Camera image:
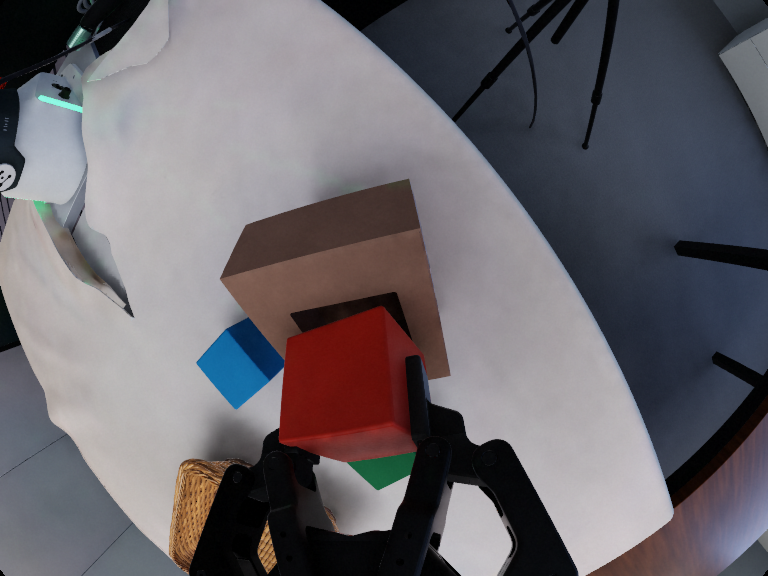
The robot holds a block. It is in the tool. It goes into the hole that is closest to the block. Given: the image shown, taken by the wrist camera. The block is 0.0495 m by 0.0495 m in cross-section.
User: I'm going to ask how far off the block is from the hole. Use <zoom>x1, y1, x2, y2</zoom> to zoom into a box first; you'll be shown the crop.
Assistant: <zoom>230, 250, 460, 480</zoom>
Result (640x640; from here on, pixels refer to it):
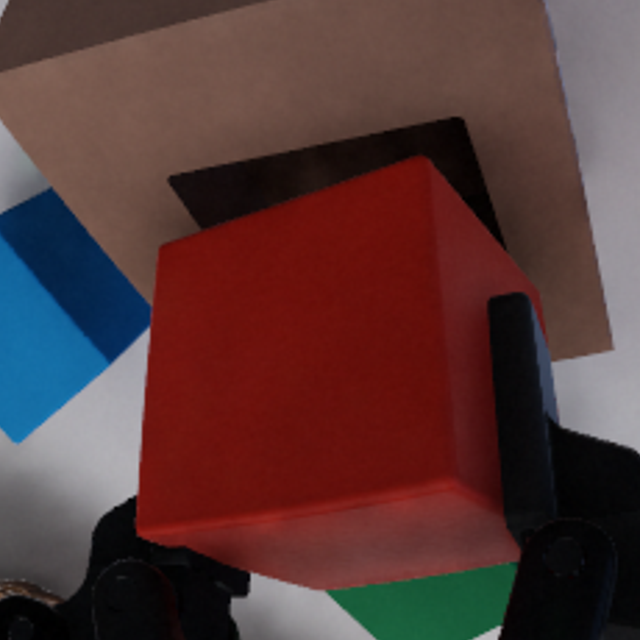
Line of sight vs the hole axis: 52.6 degrees
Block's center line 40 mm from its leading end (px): (367, 493)
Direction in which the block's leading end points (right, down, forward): [-0.07, -0.76, 0.65]
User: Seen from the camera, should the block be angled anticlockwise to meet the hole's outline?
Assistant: No
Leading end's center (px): (357, 269)
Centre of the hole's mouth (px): (355, 241)
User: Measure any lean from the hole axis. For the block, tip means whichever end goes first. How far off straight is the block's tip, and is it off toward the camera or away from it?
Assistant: 5.1°, toward the camera
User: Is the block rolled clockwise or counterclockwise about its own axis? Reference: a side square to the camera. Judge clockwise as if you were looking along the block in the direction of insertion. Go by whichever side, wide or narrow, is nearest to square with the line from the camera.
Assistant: Counterclockwise
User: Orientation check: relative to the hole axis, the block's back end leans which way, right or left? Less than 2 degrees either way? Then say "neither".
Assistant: Right
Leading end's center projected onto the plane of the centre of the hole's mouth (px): (358, 241)
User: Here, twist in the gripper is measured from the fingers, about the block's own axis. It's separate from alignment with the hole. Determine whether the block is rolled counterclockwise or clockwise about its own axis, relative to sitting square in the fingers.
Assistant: Counterclockwise
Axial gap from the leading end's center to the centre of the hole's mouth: 6 mm
